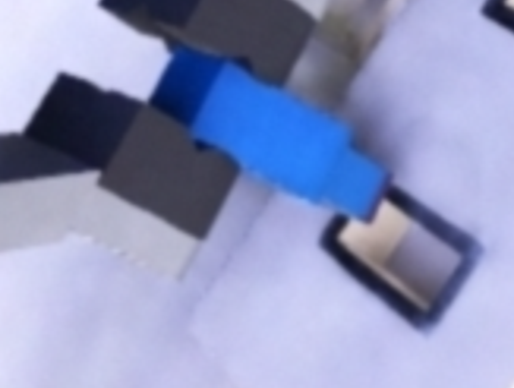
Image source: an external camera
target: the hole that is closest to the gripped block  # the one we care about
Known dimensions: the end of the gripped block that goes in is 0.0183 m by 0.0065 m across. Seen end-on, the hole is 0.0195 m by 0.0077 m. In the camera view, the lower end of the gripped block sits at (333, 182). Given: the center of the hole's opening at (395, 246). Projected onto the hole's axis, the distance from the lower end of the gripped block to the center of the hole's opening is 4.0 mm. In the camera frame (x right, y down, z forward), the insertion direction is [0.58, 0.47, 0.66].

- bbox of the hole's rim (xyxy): [332, 186, 464, 313]
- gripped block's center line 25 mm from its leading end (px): (191, 94)
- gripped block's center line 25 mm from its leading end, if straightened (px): (192, 90)
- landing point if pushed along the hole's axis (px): (352, 195)
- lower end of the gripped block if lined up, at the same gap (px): (375, 234)
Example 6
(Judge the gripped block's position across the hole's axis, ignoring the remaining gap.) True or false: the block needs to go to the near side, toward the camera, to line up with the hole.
True
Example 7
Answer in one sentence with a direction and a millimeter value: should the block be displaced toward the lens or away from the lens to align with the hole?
It should be displaced 11.0 mm toward the lens.
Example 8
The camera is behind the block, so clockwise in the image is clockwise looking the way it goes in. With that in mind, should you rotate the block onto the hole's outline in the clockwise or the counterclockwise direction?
Rotate it in the clockwise direction.
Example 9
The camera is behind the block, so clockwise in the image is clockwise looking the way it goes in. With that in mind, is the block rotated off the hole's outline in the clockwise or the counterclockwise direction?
It's rotated off in the counterclockwise direction.
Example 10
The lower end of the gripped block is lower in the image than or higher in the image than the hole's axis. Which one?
higher
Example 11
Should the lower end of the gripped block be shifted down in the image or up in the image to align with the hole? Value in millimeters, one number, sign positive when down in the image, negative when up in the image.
2.4
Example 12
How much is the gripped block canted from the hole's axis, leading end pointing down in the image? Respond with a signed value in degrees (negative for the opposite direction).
-1
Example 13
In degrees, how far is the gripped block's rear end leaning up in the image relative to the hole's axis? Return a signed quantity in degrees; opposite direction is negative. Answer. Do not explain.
-1
